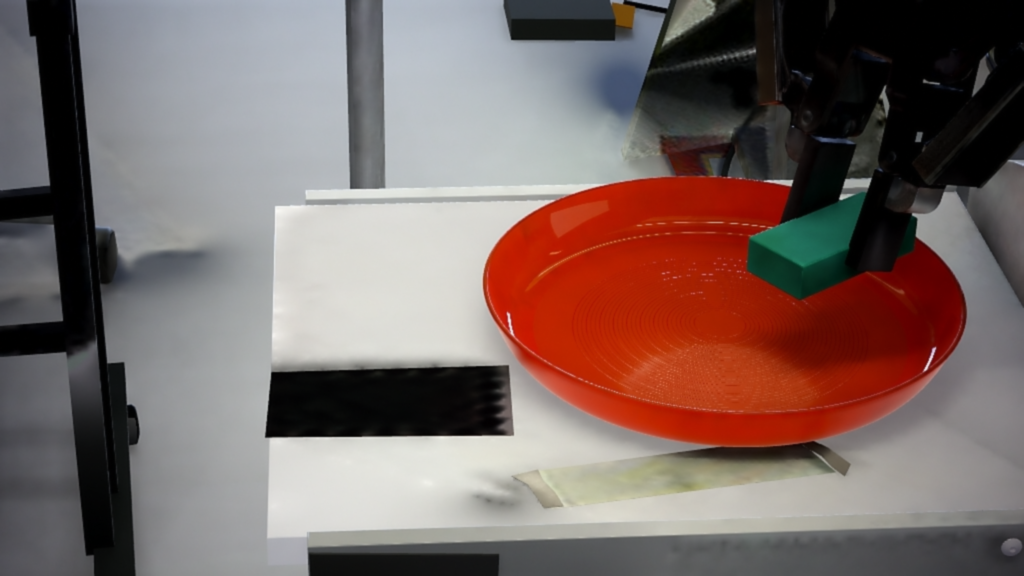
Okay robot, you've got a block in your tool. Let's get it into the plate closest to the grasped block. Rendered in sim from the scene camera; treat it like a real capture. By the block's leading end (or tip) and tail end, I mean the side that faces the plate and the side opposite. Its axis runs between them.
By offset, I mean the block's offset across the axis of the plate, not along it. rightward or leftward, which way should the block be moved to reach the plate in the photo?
leftward
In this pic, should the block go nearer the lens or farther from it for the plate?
Farther
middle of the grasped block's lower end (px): (830, 261)
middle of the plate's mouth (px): (724, 287)
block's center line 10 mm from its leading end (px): (833, 237)
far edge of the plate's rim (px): (737, 182)
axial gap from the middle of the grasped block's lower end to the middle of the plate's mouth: 21.7 mm
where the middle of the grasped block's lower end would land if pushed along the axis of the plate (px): (825, 312)
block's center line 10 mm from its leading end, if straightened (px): (833, 237)
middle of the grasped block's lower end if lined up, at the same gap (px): (728, 237)
